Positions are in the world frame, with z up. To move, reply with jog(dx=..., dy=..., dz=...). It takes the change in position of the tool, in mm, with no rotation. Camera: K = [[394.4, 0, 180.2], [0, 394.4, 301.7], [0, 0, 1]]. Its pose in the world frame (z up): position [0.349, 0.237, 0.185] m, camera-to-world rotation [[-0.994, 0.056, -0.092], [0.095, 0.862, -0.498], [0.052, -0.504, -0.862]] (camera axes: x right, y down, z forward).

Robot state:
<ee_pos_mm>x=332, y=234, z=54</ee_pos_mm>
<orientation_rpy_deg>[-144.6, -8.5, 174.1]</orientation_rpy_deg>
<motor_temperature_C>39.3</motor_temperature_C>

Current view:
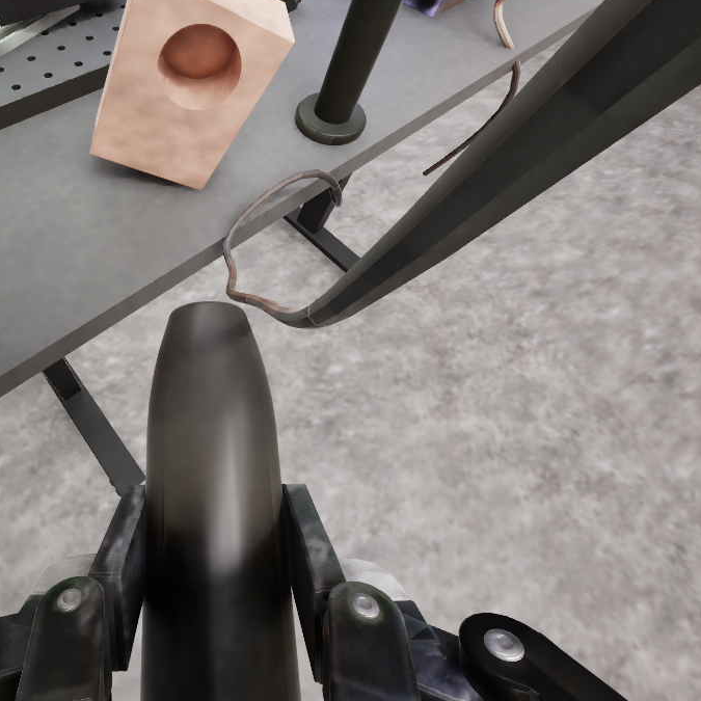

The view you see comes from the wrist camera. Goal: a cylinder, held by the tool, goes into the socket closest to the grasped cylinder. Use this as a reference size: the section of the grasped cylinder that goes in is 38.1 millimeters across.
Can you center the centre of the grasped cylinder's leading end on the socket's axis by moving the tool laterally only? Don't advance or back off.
jog(dx=2, dy=0, dz=8)
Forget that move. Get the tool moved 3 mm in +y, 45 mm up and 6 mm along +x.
jog(dx=6, dy=3, dz=45)
